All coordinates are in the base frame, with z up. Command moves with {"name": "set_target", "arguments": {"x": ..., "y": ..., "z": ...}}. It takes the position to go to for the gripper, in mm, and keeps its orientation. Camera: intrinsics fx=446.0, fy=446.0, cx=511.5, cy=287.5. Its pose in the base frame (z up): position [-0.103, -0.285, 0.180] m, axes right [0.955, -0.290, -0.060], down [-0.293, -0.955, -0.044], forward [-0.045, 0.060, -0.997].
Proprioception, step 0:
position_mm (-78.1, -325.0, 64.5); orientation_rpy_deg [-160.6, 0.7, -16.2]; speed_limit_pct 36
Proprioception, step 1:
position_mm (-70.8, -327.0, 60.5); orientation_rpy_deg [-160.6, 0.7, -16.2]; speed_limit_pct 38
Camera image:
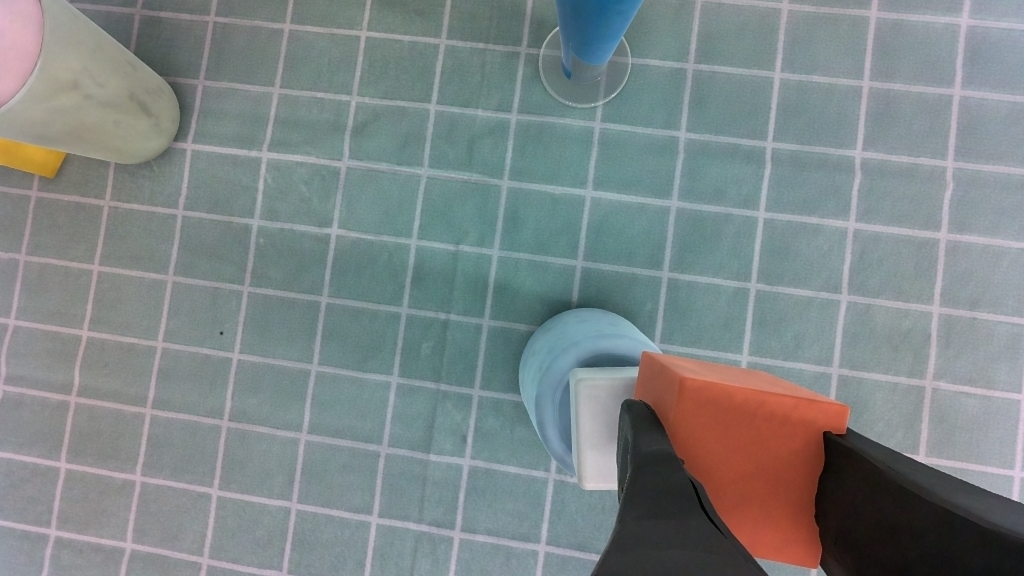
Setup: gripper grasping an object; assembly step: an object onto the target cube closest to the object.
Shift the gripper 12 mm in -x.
{"name": "set_target", "arguments": {"x": -82.8, "y": -327.0, "z": 60.5}}
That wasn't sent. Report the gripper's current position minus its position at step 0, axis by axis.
(7.3, -2.0, -4.0)
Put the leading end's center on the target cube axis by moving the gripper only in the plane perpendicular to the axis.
{"name": "set_target", "arguments": {"x": -87.3, "y": -328.5, "z": 60.5}}
